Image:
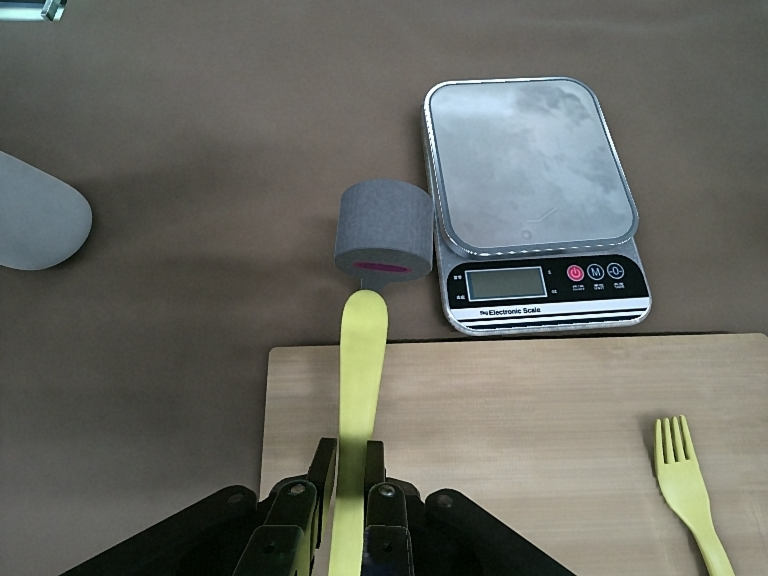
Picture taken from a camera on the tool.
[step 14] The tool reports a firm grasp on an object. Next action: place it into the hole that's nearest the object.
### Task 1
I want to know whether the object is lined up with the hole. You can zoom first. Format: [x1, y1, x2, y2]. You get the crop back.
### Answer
[240, 170, 520, 450]
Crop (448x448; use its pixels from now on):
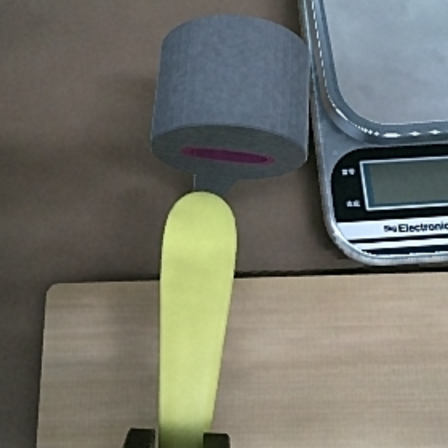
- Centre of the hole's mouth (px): [228, 156]
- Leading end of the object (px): [204, 192]
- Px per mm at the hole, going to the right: 3.1
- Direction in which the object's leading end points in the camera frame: [0.07, -0.95, 0.30]
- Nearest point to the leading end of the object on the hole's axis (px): [225, 191]
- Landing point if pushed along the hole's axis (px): [207, 157]
